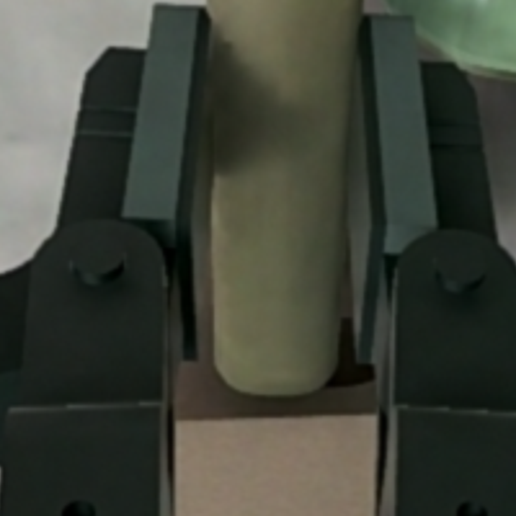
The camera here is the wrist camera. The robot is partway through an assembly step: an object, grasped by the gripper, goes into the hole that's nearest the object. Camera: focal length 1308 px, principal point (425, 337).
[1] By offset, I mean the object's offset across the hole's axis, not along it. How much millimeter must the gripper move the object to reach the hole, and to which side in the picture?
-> 8.7 mm to the right
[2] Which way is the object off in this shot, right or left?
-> It's off to the left.
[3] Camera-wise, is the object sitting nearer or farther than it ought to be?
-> nearer
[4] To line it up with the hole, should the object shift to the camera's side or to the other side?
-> the other side
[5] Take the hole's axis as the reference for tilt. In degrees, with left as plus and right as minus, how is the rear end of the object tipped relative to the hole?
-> -7°
